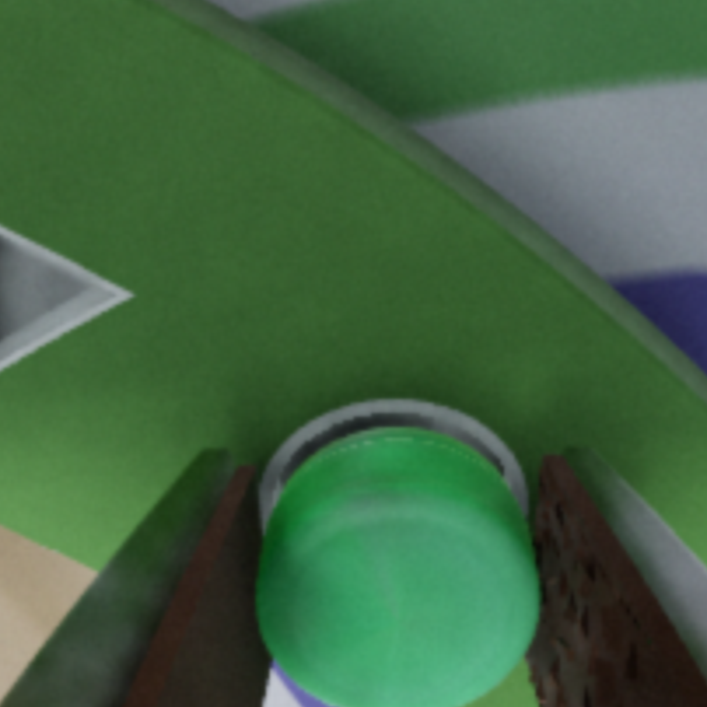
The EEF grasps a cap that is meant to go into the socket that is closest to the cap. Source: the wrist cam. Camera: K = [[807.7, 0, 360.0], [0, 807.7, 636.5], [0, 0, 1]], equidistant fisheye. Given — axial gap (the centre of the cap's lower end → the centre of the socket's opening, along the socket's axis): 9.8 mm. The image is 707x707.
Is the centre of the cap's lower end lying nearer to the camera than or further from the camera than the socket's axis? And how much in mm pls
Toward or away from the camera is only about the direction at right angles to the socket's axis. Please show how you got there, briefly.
Leading end at (396, 542), socket at (393, 514)
Gap along the axis ≈ 9.8 mm
Pushed straight in, it lands at (394, 490)
Its miss has a component of 24.3 px nearer to the camera
Scale that way ≈ 6.13 px/mm
Offset = 24.3 / 6.13 = 4.0 mm
=> 4.0 mm nearer
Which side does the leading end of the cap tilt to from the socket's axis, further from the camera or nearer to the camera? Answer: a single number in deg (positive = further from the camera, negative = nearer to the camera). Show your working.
If it were straight, the cap would be seen about 42° from end-on
It's seen about 31° from end-on
Its rear end leans 42 - 31 = 11° nearer to the camera, so its leading end points further from the camera
=> 11
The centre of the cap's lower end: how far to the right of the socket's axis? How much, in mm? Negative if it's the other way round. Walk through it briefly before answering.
Leading end at (396, 542), socket at (393, 514)
Gap along the axis ≈ 9.8 mm
Pushed straight in, it lands at (394, 490)
Its miss has a component of 2.4 px to the right
Scale that way ≈ 7.93 px/mm
Offset = 2.4 / 7.93 = 0.3 mm
=> 0.3
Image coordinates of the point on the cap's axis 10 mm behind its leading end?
(397, 591)
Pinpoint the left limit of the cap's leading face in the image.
(271, 546)
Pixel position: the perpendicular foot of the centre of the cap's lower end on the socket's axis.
(394, 567)
